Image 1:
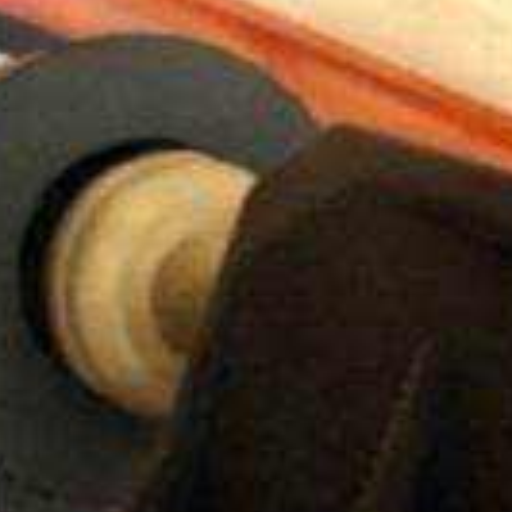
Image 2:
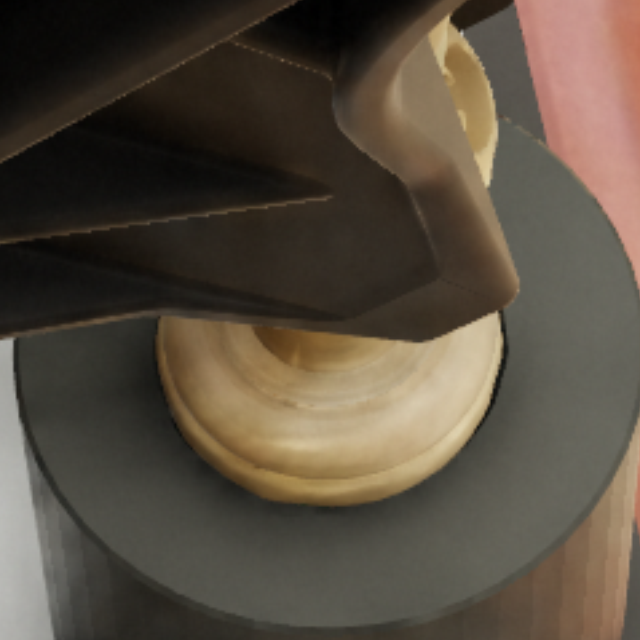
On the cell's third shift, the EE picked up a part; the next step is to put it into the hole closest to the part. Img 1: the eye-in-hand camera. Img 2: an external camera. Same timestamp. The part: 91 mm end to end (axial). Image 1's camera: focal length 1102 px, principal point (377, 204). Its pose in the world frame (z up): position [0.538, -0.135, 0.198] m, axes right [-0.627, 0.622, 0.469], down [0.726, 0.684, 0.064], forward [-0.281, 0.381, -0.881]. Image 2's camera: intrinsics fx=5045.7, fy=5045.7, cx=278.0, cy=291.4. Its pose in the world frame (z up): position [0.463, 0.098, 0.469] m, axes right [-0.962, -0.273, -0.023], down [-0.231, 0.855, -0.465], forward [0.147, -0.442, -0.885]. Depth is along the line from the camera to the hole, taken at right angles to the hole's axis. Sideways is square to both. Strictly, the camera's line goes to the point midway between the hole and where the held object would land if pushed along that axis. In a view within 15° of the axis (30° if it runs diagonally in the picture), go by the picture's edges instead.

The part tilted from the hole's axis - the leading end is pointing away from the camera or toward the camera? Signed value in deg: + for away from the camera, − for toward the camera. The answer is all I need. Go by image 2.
5
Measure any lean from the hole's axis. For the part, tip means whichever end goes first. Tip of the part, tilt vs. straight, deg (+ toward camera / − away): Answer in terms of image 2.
-5°
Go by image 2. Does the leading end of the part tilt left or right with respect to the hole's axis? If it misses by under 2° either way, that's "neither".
neither
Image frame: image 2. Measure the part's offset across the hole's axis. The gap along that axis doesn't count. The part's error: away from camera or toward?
Toward the camera.
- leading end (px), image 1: (169, 281)
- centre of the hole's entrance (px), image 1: (153, 273)
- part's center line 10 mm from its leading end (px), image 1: (204, 294)
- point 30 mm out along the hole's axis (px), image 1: (246, 311)
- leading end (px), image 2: (328, 350)
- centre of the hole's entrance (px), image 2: (329, 342)
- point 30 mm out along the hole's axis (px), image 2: (324, 177)
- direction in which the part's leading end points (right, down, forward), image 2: [0.00, 0.39, 0.92]
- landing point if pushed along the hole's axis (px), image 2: (328, 358)
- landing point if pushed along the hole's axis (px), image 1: (165, 279)
